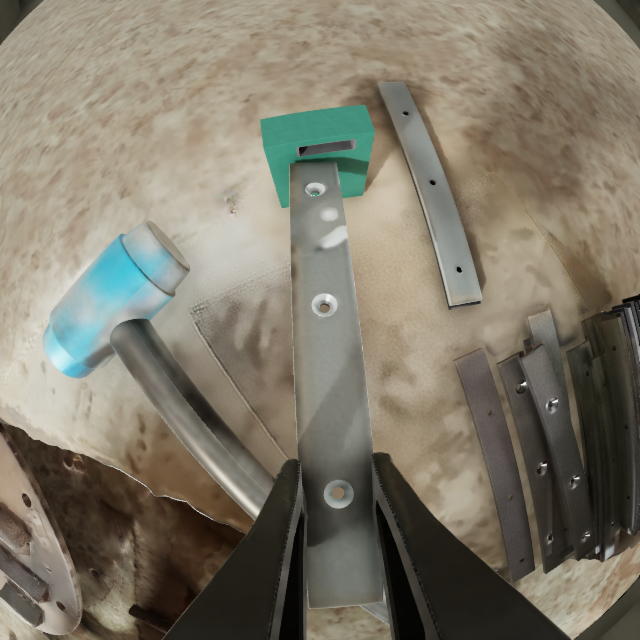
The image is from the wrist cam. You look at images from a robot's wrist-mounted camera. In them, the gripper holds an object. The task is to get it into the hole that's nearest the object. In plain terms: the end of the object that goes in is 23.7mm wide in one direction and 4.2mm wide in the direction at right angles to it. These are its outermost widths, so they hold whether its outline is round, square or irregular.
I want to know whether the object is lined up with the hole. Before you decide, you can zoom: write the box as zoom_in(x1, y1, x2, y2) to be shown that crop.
zoom_in(210, 120, 440, 350)
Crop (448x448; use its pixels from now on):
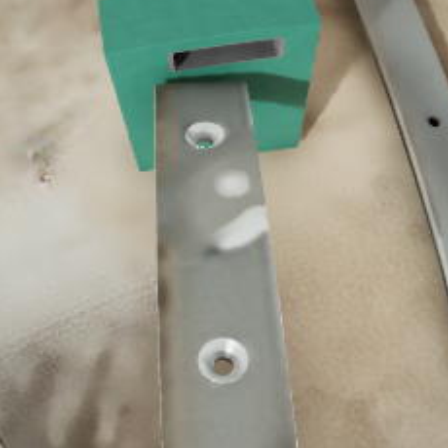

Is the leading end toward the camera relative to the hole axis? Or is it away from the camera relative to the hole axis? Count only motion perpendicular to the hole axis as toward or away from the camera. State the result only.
Away

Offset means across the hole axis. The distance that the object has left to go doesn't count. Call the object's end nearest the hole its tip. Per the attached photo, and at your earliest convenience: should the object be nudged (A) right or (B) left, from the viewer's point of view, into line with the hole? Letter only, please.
A

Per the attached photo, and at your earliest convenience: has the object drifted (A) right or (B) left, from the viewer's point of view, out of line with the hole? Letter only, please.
B

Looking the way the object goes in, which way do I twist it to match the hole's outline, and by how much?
Counterclockwise, 4°

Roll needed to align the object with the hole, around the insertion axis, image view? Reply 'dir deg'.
ccw 4

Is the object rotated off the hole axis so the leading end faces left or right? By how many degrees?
4° right

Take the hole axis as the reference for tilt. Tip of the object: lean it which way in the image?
Left

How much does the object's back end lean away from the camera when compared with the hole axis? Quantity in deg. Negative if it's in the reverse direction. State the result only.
-17

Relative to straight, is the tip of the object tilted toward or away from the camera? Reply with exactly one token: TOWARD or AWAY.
AWAY
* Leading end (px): (200, 87)
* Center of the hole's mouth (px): (226, 54)
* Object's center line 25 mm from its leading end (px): (205, 152)
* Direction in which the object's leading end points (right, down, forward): [-0.06, -0.91, 0.41]
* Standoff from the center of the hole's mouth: 5 mm
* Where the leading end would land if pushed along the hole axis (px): (197, 74)
